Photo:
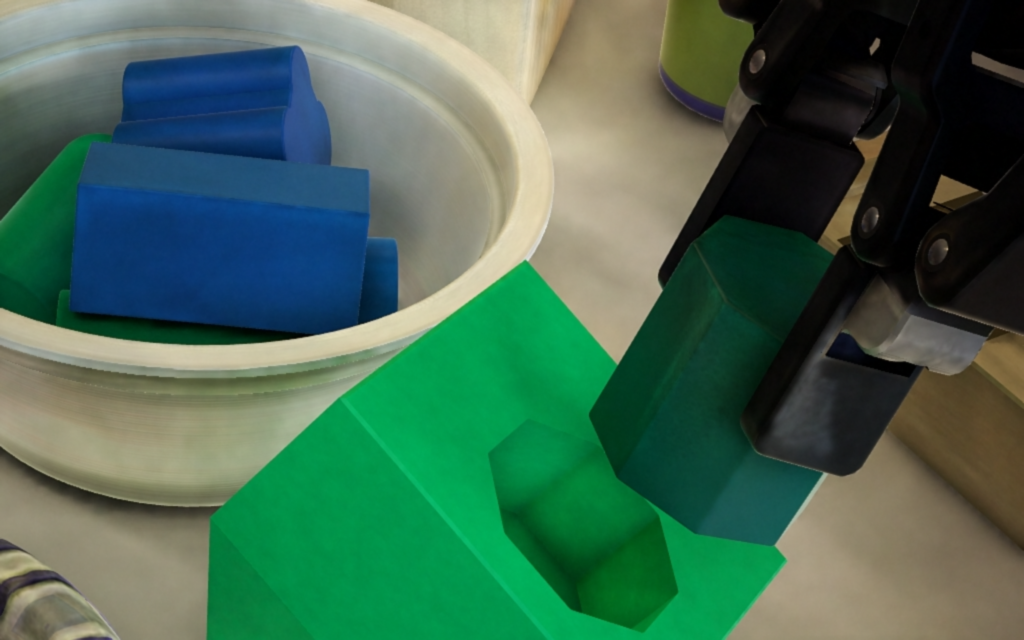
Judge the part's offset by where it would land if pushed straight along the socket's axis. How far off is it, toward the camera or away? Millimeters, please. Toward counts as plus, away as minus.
-10.2 mm
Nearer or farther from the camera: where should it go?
nearer
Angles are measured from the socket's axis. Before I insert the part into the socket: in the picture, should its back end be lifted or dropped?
Dropped
